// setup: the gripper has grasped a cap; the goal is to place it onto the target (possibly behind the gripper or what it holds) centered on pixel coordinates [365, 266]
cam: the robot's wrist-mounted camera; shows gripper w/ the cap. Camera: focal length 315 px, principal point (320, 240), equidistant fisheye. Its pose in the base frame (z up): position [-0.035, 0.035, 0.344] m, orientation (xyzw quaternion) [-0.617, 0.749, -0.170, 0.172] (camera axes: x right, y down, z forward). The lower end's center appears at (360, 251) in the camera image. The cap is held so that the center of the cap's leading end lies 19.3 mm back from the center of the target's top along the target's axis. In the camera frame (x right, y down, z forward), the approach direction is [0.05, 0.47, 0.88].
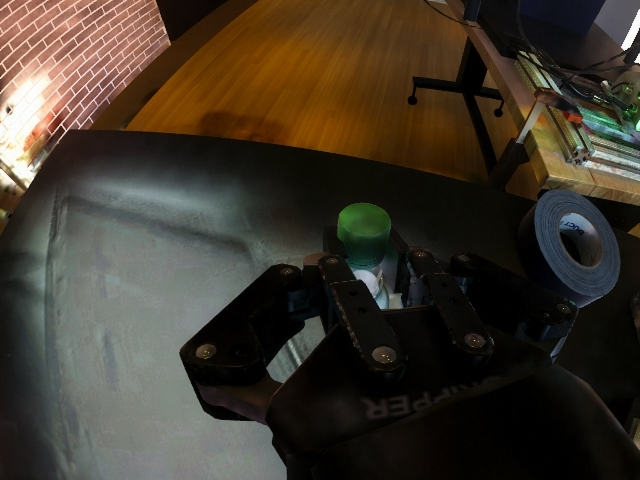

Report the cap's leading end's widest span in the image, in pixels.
48
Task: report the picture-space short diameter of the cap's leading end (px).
35
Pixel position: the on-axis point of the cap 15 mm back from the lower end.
(363, 230)
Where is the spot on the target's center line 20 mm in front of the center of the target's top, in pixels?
(369, 251)
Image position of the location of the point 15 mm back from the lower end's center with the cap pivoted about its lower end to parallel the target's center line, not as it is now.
(362, 237)
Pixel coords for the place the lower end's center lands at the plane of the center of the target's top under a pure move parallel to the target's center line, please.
(358, 266)
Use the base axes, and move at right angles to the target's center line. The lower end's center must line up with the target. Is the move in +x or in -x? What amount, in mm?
1.3 mm -x
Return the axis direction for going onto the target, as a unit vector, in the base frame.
[0.00, 0.00, -1.00]
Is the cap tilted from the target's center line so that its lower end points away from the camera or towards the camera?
Towards
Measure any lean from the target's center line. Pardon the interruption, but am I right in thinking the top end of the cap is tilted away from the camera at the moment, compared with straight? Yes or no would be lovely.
Yes
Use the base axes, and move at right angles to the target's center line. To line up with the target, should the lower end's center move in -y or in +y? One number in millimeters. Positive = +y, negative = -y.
-4.1
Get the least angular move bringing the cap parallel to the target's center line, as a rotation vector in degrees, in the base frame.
[-6, -16, 0]
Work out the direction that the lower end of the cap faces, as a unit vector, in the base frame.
[-0.27, 0.10, -0.96]
